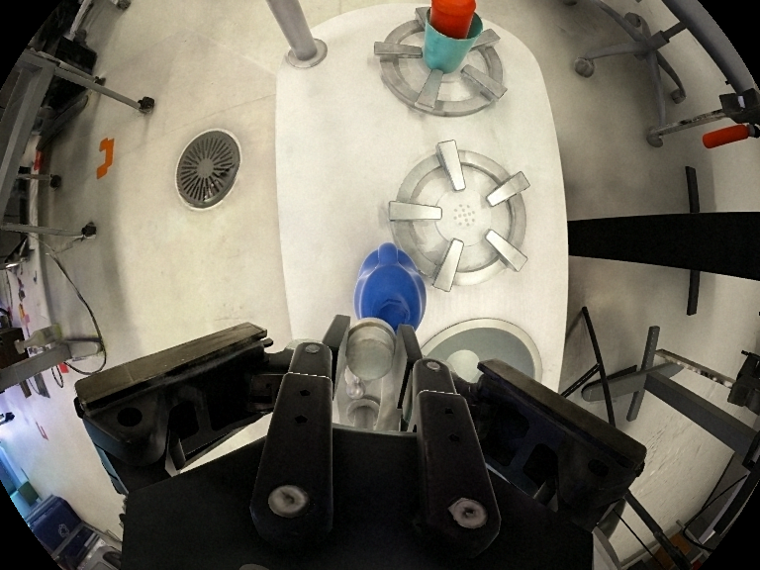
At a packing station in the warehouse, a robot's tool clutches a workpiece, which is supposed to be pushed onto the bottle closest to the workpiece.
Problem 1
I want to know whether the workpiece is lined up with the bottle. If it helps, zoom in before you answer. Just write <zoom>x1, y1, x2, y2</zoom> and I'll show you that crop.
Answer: <zoom>320, 260, 450, 390</zoom>
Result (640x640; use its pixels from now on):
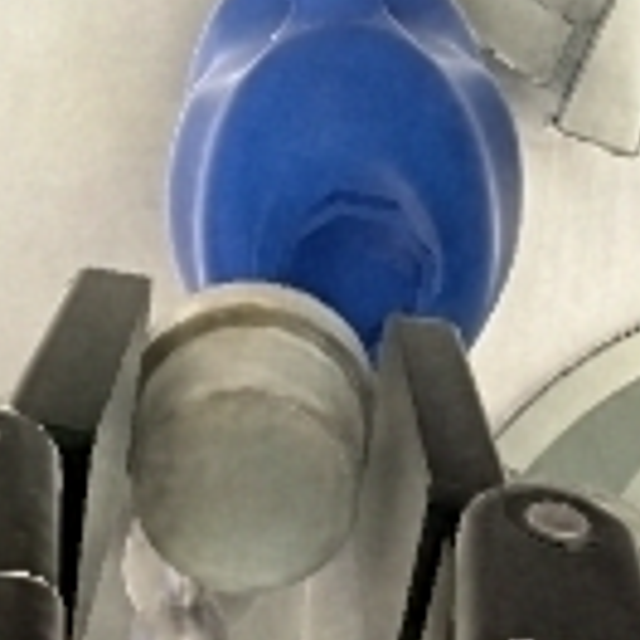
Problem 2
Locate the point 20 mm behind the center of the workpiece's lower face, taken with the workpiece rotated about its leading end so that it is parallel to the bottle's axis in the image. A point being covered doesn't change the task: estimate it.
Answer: [241, 480]
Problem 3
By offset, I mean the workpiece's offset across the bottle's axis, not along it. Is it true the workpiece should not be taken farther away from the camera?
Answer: Yes
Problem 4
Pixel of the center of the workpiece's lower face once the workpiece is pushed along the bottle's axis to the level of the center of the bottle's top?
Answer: [261, 313]
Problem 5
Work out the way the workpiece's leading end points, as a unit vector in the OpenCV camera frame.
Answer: [-0.01, -0.14, 0.99]
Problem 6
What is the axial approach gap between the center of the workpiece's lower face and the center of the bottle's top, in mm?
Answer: 31 mm
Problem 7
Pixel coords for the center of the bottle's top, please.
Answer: [354, 283]
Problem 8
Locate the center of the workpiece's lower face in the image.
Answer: [250, 401]
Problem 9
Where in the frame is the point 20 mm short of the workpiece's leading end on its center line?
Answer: [245, 478]
